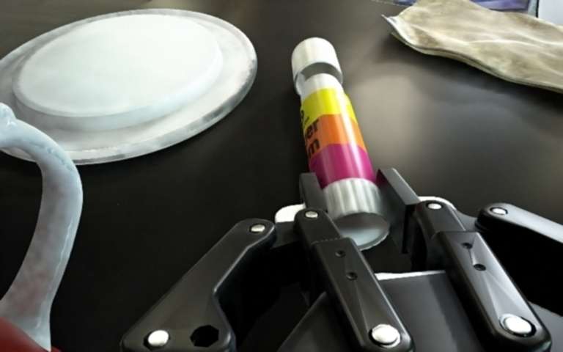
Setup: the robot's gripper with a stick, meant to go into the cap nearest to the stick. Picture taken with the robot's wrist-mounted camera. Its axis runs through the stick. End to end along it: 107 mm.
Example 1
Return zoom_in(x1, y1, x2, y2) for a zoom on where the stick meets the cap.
zoom_in(180, 10, 390, 220)
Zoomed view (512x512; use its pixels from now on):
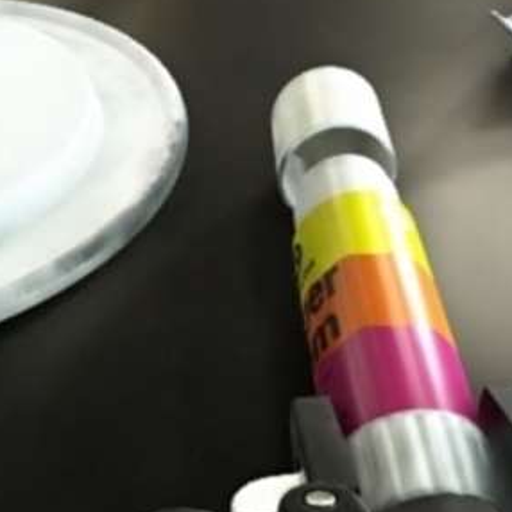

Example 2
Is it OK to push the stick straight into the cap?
No. Shift the stick 2 mm nearer to the camera. Then push it straight in.
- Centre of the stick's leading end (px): (342, 195)
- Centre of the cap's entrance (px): (337, 176)
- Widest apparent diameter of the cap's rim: 111 px
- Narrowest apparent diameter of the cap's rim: 93 px
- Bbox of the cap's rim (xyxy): [282, 126, 392, 221]
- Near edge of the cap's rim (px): (327, 128)
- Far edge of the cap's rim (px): (346, 220)
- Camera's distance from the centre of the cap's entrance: 24.2 cm
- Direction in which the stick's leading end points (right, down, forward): [-0.07, -0.72, 0.69]
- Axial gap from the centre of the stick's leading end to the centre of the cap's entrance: 6 mm
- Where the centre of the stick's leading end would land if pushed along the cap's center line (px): (339, 182)
